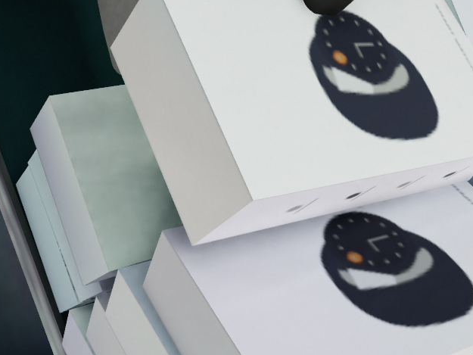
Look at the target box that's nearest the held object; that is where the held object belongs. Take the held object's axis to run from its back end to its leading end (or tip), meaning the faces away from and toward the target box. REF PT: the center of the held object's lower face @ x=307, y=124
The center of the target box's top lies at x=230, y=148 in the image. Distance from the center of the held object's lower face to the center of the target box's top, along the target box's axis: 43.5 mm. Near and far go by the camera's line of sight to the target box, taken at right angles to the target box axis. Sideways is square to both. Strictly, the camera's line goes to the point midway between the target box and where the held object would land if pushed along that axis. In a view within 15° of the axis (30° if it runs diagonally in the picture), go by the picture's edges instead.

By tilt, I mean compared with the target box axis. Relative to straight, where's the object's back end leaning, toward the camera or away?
It's leaning away from the camera.
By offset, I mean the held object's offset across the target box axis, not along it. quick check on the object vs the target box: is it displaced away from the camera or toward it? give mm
away from the camera, 4.2 mm
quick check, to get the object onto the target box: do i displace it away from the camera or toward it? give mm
toward the camera, 4.2 mm
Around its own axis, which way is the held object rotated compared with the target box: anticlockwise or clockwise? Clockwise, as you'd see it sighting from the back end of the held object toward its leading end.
clockwise
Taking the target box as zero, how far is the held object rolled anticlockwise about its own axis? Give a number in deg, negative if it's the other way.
-2.2
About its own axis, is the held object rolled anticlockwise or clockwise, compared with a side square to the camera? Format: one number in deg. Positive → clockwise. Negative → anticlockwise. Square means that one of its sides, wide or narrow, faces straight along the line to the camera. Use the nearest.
21.7
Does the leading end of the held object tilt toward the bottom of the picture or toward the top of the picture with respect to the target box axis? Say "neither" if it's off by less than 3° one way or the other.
down
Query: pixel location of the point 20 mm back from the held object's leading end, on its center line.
x=342, y=95
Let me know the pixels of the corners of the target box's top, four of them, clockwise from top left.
x=48, y=94, x=322, y=53, x=374, y=191, x=108, y=272
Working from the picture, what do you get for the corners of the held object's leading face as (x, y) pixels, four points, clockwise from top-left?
x=110, y=47, x=383, y=43, x=459, y=183, x=192, y=246
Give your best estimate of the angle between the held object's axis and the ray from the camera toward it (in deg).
54.8
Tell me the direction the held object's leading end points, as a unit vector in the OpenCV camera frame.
[-0.42, 0.37, 0.83]
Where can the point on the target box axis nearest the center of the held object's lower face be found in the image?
x=288, y=108
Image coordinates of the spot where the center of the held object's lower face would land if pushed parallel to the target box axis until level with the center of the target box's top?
x=247, y=162
